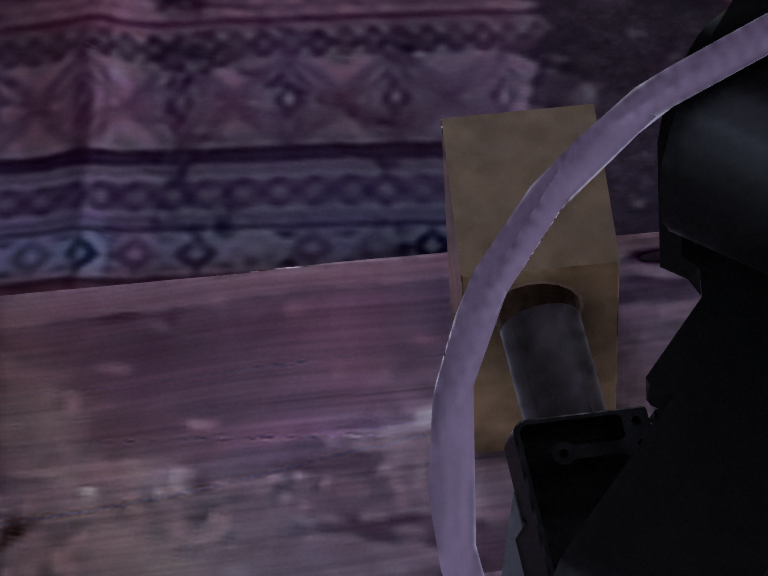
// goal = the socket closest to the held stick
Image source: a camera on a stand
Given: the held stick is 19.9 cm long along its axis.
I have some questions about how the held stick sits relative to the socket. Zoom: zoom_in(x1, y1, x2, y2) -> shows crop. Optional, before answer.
zoom_in(440, 220, 660, 440)
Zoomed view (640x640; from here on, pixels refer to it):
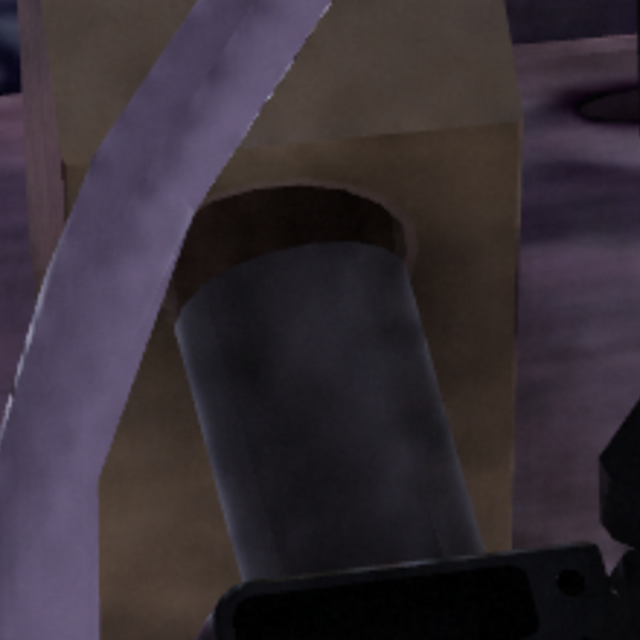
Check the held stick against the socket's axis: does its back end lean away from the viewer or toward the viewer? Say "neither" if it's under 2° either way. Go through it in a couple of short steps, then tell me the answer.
If it were straight, the held stick would be seen about 54° from end-on
It's seen about 63° from end-on
Its back end leans 63 - 54 = 9° away from the viewer, so its leading end points toward the viewer
Final answer: away
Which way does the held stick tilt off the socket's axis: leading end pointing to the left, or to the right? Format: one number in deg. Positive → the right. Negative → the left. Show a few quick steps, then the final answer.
Leading end at (291, 303)
20 mm back along its center line: (342, 483)
If it were straight, that would be at (316, 473)
The difference has a component of 25.2 px to the right
At about 10.56 px/mm, that's 25.2 / 10.56 = 2.4 mm
Its back end leans asin(2.4 / 20) = 7° that way, so its leading end points to the left
Final answer: -7
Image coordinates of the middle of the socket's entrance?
(278, 261)
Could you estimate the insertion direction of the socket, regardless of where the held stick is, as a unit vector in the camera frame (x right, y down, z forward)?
[-0.09, -0.80, 0.60]
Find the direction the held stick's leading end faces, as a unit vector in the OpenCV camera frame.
[-0.22, -0.85, 0.48]
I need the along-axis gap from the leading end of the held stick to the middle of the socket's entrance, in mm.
6.2 mm
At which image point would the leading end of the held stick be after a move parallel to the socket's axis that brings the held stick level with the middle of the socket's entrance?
(283, 251)
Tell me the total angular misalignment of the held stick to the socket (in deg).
11°
